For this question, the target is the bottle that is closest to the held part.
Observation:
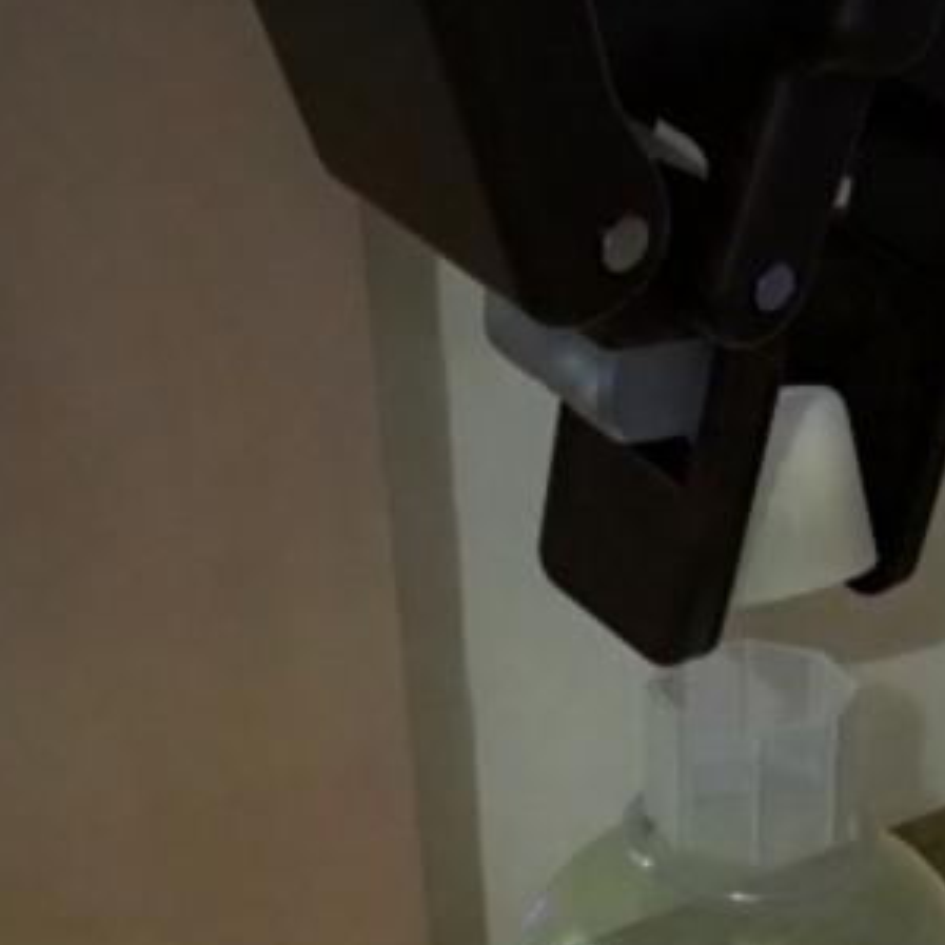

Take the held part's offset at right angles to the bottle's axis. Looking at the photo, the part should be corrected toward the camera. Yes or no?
Yes
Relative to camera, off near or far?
Far
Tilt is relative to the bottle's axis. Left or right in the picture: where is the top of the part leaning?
Left
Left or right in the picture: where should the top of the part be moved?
Right
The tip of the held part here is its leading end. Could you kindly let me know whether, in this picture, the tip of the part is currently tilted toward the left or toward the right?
The tip is tilted toward the right.
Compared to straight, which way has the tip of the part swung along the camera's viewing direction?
Toward the camera
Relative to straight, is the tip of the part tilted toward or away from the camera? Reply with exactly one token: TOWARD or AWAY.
TOWARD
